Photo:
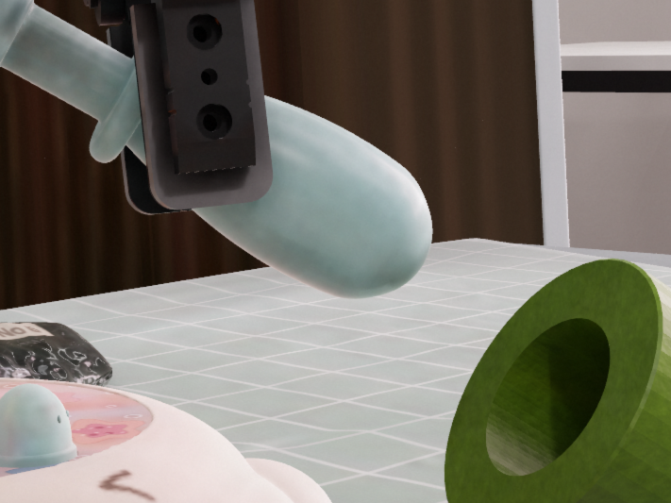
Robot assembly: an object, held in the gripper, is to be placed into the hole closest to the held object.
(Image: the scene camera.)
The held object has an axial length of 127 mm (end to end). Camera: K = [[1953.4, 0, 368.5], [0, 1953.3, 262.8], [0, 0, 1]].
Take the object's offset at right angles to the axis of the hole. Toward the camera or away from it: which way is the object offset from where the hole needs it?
Away
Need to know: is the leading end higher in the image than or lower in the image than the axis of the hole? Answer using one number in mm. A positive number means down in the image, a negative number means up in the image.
-9.3
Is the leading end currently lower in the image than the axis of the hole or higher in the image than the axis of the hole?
higher
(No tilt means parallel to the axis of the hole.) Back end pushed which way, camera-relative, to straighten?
Toward the camera.
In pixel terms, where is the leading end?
(422, 261)
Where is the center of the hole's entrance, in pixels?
(546, 395)
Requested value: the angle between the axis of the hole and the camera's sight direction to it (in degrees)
59°
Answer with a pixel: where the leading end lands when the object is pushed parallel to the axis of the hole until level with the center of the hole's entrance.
(532, 331)
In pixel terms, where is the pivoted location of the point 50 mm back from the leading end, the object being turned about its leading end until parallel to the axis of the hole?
(218, 132)
